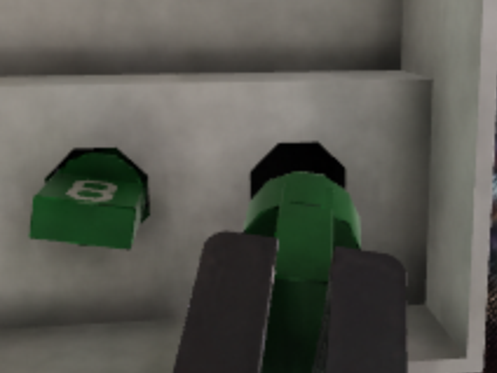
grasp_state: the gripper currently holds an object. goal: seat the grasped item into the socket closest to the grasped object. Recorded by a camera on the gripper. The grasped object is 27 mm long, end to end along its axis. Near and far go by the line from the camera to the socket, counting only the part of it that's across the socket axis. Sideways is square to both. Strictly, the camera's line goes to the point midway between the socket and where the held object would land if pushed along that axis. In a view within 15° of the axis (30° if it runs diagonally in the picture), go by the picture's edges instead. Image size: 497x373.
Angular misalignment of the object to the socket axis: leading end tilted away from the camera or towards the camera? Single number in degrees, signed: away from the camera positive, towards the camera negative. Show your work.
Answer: Leading end at [303, 214]
20 mm back along its center line: [295, 297]
If it were straight, that would be at [326, 260]
The difference has a component of 21.5 px away from the camera
At about 7.74 px/mm, that's 21.5 / 7.74 = 2.8 mm
Its tail end leans asin(2.8 / 20) = 8° that way, so its leading end points towards the camera
Answer: -8
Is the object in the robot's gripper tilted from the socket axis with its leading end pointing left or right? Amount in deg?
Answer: right, 16 degrees
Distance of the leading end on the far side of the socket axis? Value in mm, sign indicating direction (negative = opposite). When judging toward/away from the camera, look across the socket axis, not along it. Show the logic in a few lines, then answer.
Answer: Leading end at [303, 214], socket at [298, 190]
Gap along the axis ≈ 25.3 mm
Pushed straight in, it lands at [284, 176]
Its miss has a component of 19.2 px towards the camera
Scale that way ≈ 5.25 px/mm
Offset = 19.2 / 5.25 = 3.7 mm
Answer: -3.7
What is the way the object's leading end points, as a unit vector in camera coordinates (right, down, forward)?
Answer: [0.06, -0.43, 0.90]
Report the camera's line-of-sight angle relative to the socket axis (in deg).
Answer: 16 degrees
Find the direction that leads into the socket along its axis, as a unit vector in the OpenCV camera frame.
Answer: [-0.13, -0.19, 0.97]
